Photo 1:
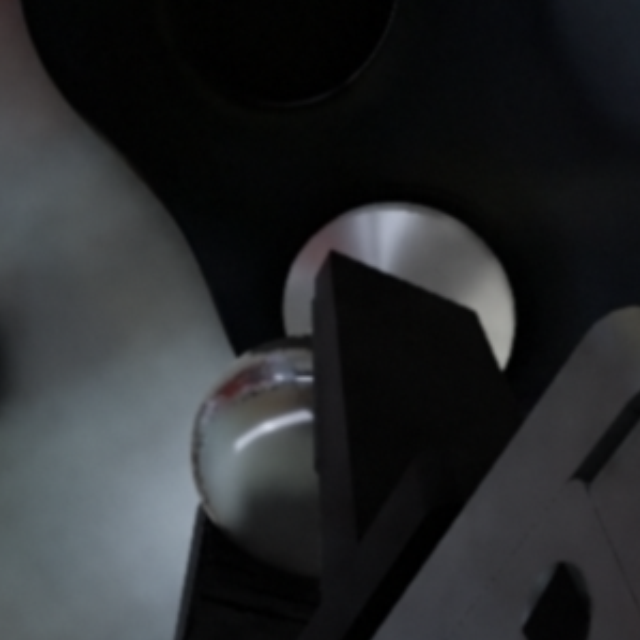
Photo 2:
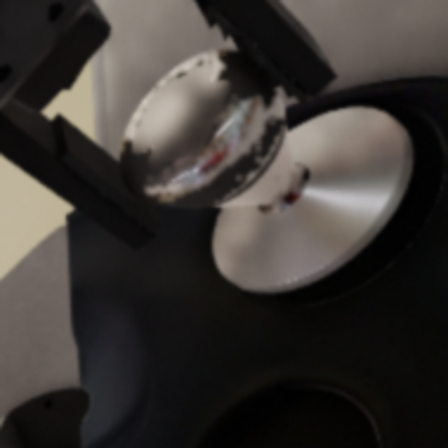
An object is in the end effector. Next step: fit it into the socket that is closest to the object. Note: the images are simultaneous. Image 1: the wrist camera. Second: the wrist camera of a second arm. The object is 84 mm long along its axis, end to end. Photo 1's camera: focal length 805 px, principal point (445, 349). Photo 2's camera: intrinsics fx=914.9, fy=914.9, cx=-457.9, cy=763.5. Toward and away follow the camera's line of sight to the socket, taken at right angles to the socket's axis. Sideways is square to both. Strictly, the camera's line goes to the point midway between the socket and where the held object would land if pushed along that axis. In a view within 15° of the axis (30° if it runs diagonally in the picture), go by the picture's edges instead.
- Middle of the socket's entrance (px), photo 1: (410, 311)
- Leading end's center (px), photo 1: (400, 315)
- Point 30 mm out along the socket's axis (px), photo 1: (373, 332)
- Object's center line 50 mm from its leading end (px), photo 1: (351, 398)
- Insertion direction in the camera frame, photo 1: [0.24, -0.21, 0.95]
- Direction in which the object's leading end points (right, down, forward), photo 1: [0.14, -0.37, 0.92]
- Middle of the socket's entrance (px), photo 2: (323, 208)
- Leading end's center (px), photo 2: (309, 206)
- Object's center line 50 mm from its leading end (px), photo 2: (233, 156)
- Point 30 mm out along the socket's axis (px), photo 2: (278, 197)
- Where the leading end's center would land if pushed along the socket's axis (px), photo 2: (322, 209)
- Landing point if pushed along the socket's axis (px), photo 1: (410, 309)

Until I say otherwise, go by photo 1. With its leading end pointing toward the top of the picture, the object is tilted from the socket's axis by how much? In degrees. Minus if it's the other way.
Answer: 11

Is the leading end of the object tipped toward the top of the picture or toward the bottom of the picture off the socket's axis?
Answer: Up
